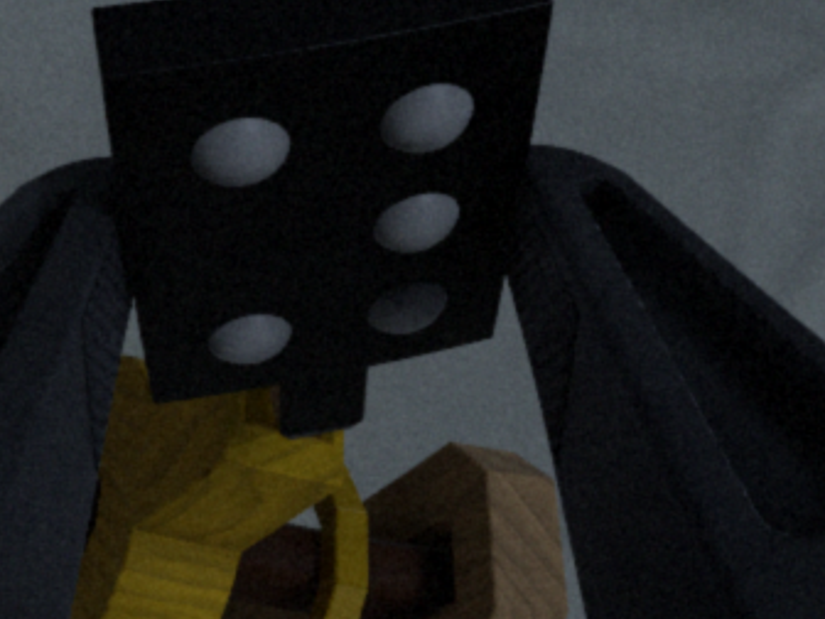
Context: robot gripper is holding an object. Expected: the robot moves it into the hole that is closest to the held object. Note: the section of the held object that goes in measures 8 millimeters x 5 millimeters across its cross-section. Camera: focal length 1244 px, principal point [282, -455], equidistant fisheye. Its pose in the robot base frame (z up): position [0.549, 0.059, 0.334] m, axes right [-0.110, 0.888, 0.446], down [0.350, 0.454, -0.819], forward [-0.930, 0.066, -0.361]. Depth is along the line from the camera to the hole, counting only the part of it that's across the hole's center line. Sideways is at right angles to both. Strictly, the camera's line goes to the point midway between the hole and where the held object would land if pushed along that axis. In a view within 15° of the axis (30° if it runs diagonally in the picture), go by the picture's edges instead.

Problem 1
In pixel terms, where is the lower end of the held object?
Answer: [316, 422]
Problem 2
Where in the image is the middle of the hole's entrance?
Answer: [288, 403]
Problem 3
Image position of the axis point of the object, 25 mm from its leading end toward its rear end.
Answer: [319, 284]
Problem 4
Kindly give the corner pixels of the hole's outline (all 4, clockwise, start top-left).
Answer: [247, 366], [329, 387], [329, 440], [244, 420]
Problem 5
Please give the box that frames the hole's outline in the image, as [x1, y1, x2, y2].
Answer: [244, 366, 329, 440]
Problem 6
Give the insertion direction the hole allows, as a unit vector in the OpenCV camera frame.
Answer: [-0.45, 0.82, 0.36]
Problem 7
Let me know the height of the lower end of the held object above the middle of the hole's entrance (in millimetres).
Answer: 14.0
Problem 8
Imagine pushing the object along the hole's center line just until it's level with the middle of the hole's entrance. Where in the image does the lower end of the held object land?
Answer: [252, 471]
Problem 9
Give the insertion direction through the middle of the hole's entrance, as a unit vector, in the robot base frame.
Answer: [0.00, 0.00, -1.00]
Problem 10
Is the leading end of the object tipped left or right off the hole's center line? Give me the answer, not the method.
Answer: right
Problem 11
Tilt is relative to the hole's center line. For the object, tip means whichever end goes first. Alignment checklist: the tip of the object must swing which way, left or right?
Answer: left
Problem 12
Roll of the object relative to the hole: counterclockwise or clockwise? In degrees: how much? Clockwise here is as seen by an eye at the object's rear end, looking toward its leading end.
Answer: 14° counterclockwise
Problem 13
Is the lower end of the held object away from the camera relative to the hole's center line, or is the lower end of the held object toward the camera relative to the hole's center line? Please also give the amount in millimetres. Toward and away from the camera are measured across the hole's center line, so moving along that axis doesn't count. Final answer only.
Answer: 9.7 mm toward
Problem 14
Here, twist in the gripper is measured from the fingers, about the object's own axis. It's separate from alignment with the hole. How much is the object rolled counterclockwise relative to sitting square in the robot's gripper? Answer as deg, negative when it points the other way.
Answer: 13
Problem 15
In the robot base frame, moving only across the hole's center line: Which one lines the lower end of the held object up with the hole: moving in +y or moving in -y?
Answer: +y
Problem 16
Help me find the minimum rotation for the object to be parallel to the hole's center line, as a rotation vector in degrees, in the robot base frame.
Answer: [-27, -1, 0]
